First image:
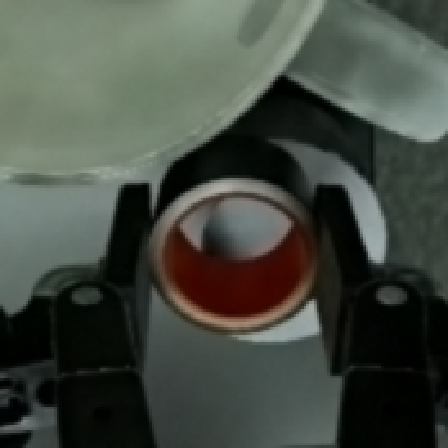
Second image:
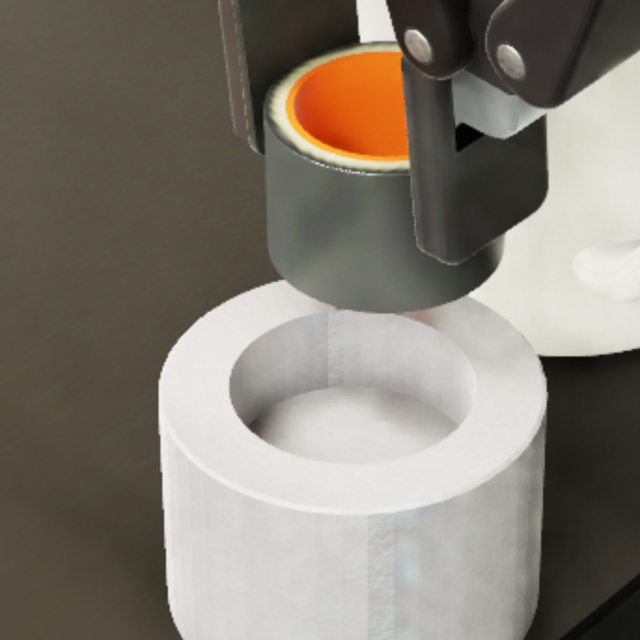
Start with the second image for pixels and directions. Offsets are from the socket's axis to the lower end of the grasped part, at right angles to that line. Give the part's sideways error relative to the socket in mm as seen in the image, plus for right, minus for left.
+5.1 mm
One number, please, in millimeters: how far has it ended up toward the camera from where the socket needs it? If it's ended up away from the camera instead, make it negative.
-18.9 mm
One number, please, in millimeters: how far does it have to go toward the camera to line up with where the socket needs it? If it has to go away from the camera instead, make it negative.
+18.9 mm
